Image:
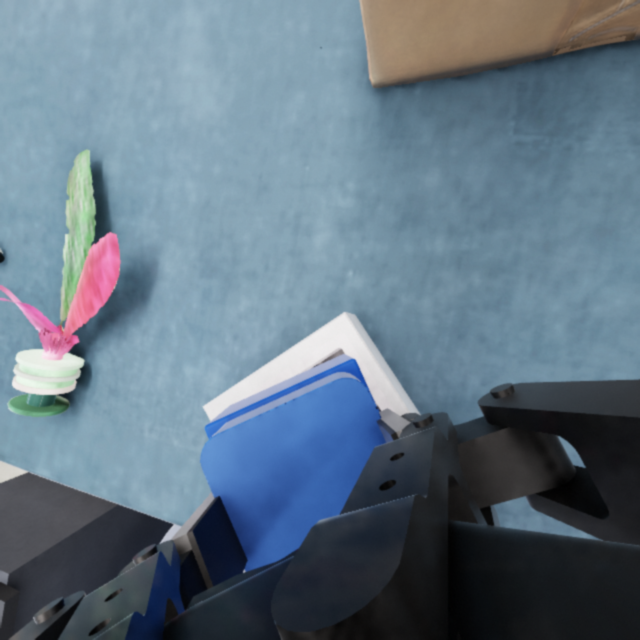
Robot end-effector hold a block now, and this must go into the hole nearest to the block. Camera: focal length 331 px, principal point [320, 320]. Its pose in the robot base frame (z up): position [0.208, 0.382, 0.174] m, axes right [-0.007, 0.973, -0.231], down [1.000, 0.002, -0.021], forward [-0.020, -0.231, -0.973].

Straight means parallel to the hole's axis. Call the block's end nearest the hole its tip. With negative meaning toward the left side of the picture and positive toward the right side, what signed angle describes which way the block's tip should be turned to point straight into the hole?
+15°
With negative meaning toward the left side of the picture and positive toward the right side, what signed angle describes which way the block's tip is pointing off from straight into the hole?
-15°
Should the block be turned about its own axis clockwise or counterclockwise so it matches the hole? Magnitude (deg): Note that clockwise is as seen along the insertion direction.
Counterclockwise, 9 degrees
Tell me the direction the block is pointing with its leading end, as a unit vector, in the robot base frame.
[0.04, -0.25, -0.97]
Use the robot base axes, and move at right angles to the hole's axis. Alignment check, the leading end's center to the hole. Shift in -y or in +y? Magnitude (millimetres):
+y, 1.6 mm
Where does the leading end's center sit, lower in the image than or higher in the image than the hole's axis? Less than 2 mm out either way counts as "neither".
neither
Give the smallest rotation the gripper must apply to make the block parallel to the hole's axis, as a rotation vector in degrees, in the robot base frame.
[15, 2, 0]
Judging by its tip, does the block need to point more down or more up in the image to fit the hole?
up
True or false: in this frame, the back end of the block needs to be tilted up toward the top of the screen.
False
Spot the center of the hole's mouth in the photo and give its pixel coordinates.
[322, 431]
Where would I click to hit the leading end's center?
[313, 439]
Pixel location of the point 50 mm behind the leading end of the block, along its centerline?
[313, 482]
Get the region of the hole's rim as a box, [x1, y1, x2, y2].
[244, 346, 410, 514]
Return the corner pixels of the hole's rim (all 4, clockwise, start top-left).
[244, 408], [340, 346], [410, 457], [305, 514]
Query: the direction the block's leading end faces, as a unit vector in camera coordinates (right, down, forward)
[-0.02, 0.06, 1.00]
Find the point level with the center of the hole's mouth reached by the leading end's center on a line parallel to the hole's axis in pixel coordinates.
[319, 430]
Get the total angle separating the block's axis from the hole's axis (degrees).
15 degrees
